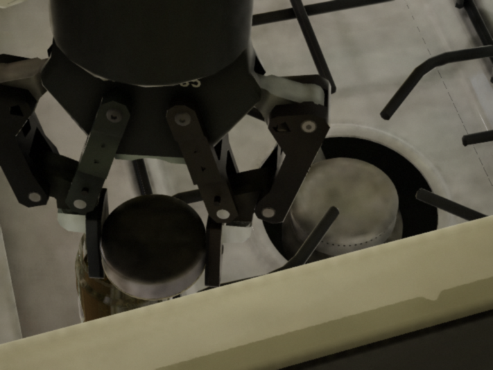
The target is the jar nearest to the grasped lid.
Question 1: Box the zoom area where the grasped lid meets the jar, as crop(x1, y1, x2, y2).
crop(10, 70, 310, 370)
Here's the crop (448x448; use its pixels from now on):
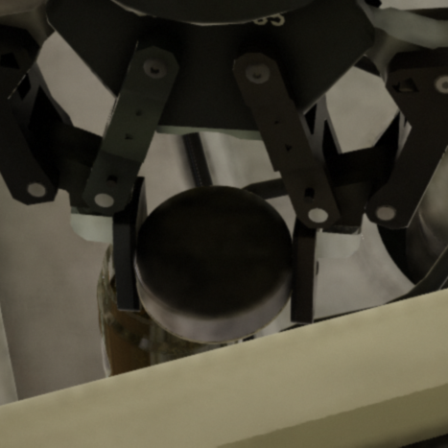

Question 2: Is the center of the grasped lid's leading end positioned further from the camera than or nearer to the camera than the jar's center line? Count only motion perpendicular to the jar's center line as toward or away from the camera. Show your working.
Lower end at (216, 275), jar at (169, 268)
Gap along the axis ≈ 21.1 mm
Pushed straight on, it lands at (216, 311)
Its miss has a component of 44.7 px nearer to the camera
Scale that way ≈ 2.9 px/mm
Offset = 44.7 / 2.9 = 15.4 mm
So: Nearer

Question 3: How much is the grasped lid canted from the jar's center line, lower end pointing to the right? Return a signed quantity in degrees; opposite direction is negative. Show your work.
Lower end at (216, 275)
10 mm back along its center line: (213, 256)
If it were straight, that would be at (215, 256)
The difference has a component of 2.4 px to the left
At about 3.55 px/mm, that's 2.4 / 3.55 = 0.7 mm
Its rear end leans asin(0.7 / 10) = 4° that way, so its lower end points to the right
So: 4

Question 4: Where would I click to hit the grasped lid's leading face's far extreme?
(213, 207)

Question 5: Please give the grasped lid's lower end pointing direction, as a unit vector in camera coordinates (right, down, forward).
[0.01, 0.56, 0.83]
